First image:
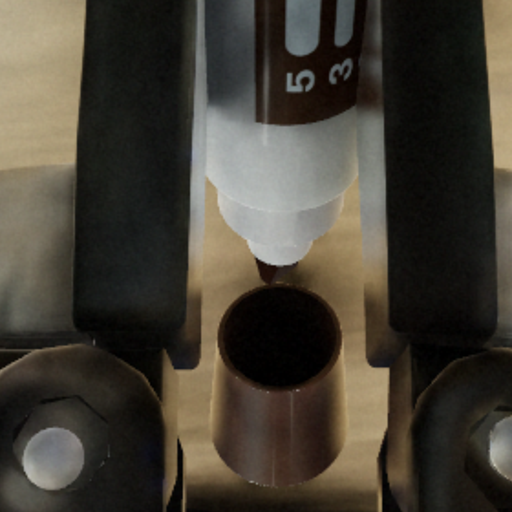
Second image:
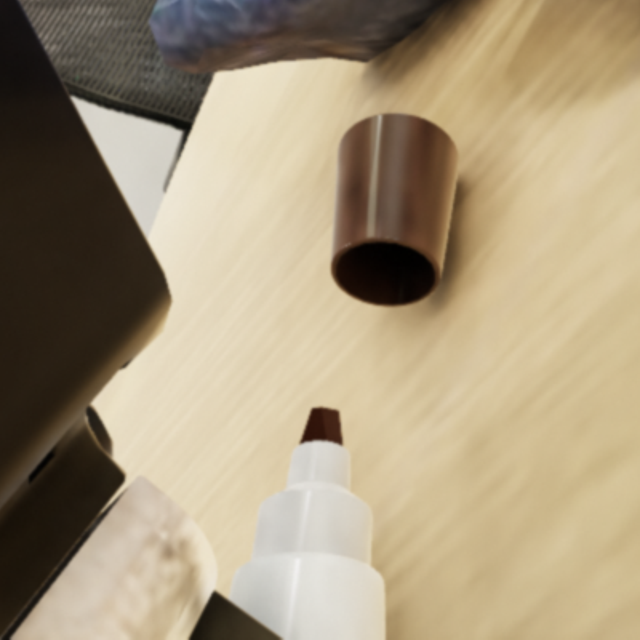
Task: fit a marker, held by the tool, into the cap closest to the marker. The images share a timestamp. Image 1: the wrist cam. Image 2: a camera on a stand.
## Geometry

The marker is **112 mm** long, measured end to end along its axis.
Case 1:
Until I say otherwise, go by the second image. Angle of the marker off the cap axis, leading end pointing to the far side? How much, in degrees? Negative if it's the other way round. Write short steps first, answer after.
Leading end at (328, 404)
20 mm back along its center line: (312, 575)
If it were straight, that would be at (303, 572)
The difference has a component of 2.4 px to the far side
At about 3.7 px/mm, that's 2.4 / 3.7 = 0.6 mm
Its tail end leans asin(0.6 / 20) = 2° that way, so its leading end points to the near side
So: -2

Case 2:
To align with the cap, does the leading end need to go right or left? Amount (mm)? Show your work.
Leading end at (328, 404), cap at (385, 274)
Gap along the axis ≈ 22.5 mm
Pushed straight in, it lands at (349, 258)
Its miss has a component of 37.7 px left
Scale that way ≈ 7.3 px/mm
Offset = 37.7 / 7.3 = 5.2 mm
So: right, 5.2 mm

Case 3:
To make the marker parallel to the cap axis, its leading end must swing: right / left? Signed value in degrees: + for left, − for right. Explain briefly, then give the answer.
Leading end at (328, 404)
20 mm back along its center line: (312, 575)
If it were straight, that would be at (303, 572)
The difference has a component of 8.8 px right
At about 9.55 px/mm, that's 8.8 / 9.55 = 0.9 mm
Its tail end leans asin(0.9 / 20) = 3° that way, so its leading end points left
So: -3
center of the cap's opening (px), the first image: (279, 335)
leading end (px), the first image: (281, 274)
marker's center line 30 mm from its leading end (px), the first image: (287, 75)
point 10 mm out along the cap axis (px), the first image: (280, 291)
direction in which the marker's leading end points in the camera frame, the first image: [-0.04, 0.68, 0.73]
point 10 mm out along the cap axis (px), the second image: (379, 334)
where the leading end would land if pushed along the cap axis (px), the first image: (280, 377)

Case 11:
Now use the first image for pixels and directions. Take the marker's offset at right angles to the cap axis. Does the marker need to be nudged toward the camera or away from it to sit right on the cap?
Away from it
